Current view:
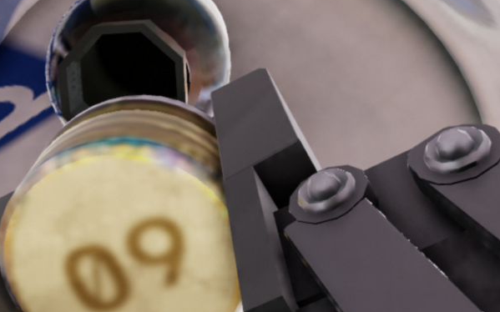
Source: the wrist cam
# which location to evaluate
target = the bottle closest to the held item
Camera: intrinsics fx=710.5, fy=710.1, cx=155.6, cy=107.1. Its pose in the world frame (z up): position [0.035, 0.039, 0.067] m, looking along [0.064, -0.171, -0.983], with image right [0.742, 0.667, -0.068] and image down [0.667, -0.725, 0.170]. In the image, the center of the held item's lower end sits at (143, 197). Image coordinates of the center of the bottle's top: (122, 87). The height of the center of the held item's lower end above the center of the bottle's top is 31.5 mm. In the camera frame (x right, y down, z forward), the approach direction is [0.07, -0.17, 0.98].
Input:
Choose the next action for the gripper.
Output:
Tilt the held item's back end 7° toward the top of the picture, pivoting on its leading end. Move the held item 6.3 mm left and 9.4 mm toward the top of the picture. Then slide it straight on.

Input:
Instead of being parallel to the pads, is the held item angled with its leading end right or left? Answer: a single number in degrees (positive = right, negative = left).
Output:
0

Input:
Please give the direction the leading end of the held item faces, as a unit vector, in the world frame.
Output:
[-0.06, 0.10, -0.99]

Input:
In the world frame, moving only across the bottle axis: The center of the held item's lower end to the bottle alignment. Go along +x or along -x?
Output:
-x

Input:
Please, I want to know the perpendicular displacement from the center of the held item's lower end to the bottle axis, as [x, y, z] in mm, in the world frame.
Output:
[-11.0, 2.8, 0.0]
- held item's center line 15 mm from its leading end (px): (128, 254)
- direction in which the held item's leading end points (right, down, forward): [0.09, -0.28, 0.95]
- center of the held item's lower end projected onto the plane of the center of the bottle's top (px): (159, 142)
